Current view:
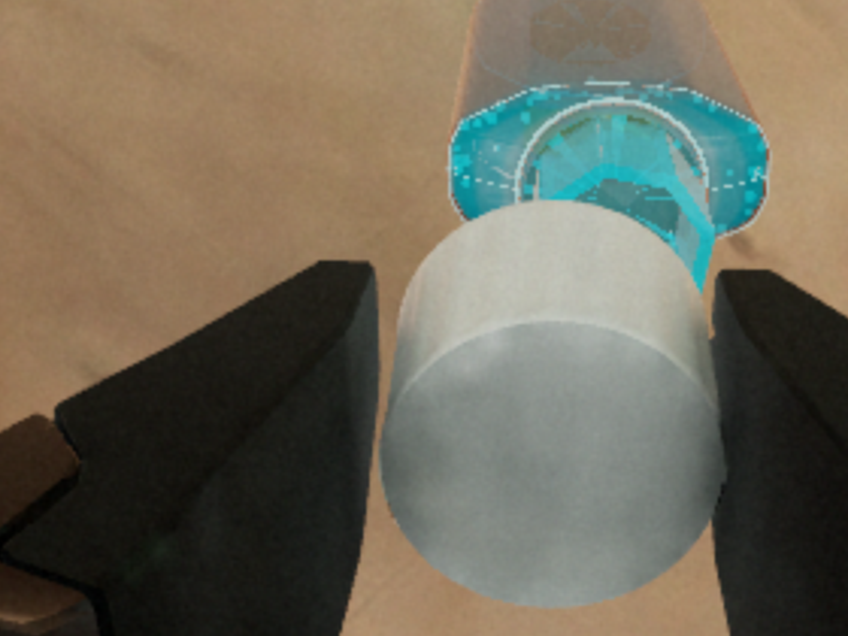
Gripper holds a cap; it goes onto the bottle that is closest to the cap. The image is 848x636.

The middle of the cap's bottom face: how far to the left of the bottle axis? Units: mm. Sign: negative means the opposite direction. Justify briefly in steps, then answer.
Leading end at [552, 342], bottle at [621, 251]
Gap along the axis ≈ 27.2 mm
Pushed straight on, it lands at [550, 207]
Its miss has a component of 67.3 px left
Scale that way ≈ 10.71 px/mm
Offset = 67.3 / 10.71 = 6.3 mm
Answer: 6.3

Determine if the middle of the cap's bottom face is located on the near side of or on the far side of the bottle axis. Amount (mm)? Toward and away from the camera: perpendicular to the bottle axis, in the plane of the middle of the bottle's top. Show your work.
Leading end at [552, 342], bottle at [621, 251]
Gap along the axis ≈ 27.2 mm
Pushed straight on, it lands at [550, 207]
Its miss has a component of 49.3 px to the near side
Scale that way ≈ 9.9 px/mm
Offset = 49.3 / 9.9 = 5.0 mm
Answer: 5.0 mm to the near side
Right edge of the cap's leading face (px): [707, 330]
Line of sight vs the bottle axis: 24°
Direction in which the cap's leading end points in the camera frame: [0.04, -0.38, 0.92]
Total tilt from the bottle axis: 0°
